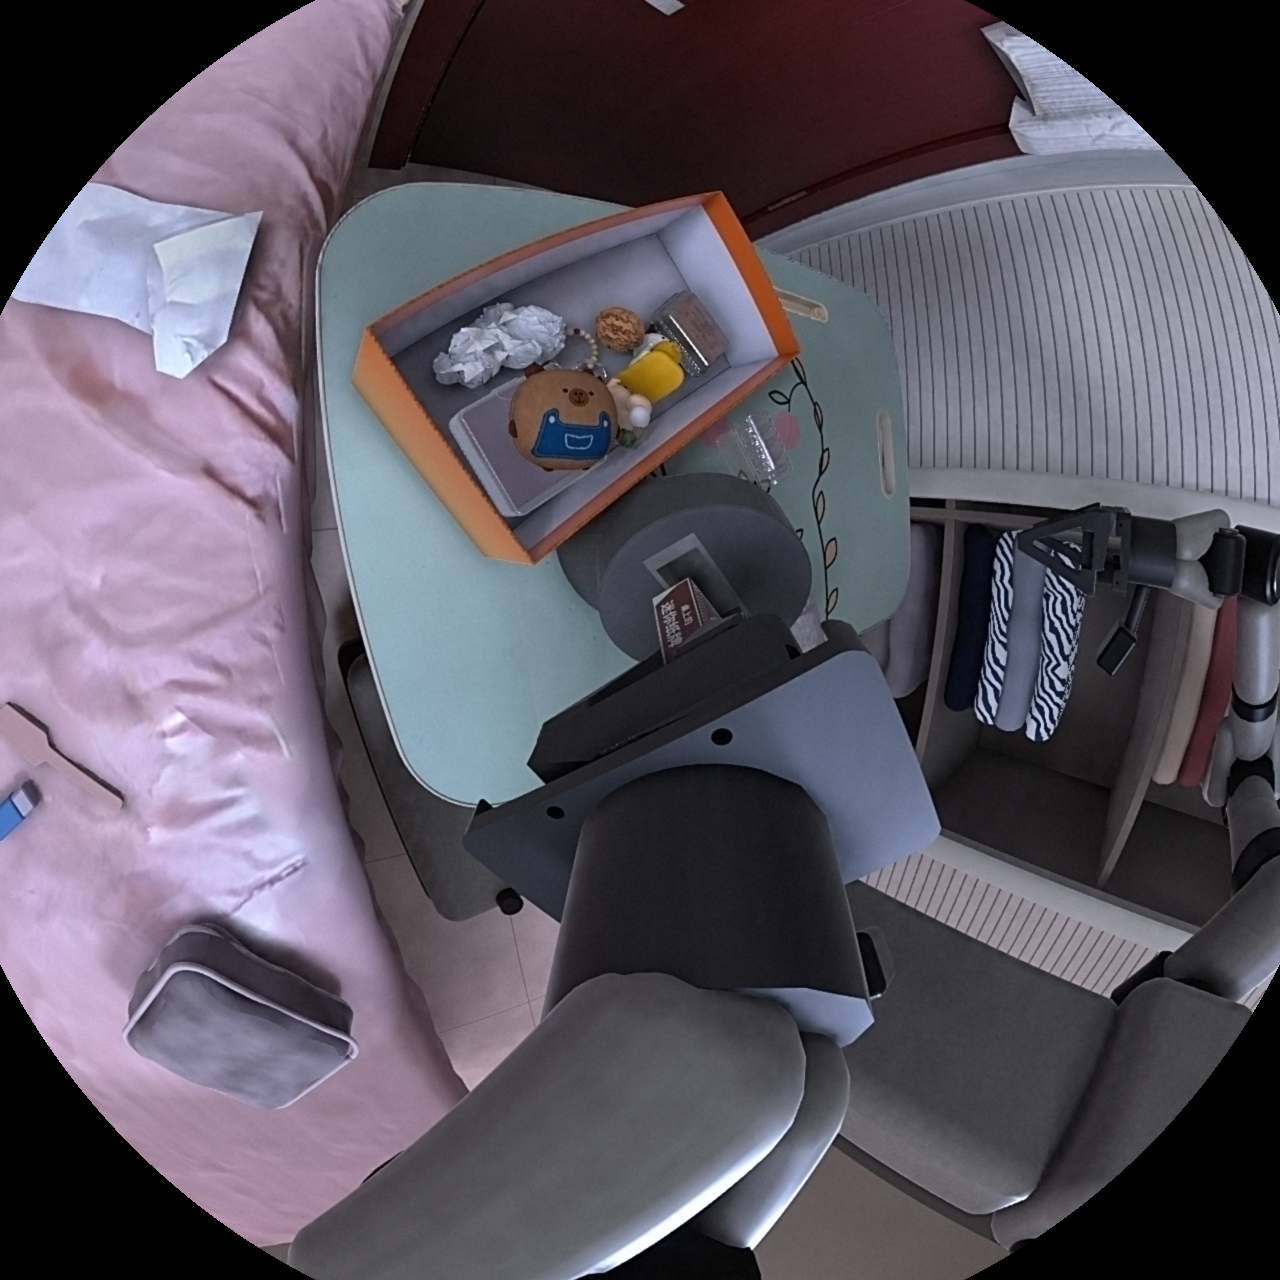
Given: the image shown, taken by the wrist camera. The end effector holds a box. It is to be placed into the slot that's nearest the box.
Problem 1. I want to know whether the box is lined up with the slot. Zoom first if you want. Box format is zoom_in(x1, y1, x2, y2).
zoom_in(620, 480, 830, 690)
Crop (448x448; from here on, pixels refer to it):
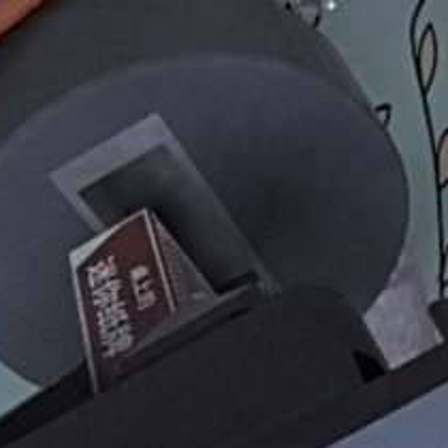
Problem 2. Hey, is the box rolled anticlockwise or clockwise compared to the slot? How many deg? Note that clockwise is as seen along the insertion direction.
0.7° anticlockwise
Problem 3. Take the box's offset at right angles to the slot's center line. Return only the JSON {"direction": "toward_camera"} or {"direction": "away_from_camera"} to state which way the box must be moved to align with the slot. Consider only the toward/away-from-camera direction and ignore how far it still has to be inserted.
{"direction": "away_from_camera"}
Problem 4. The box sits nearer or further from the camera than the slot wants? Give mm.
Nearer, 4 mm.
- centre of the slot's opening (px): (189, 257)
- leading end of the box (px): (181, 319)
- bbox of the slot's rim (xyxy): [76, 142, 285, 353]
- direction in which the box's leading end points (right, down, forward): [-0.10, -0.68, 0.72]
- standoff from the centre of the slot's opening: 23 mm
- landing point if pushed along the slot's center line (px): (162, 250)
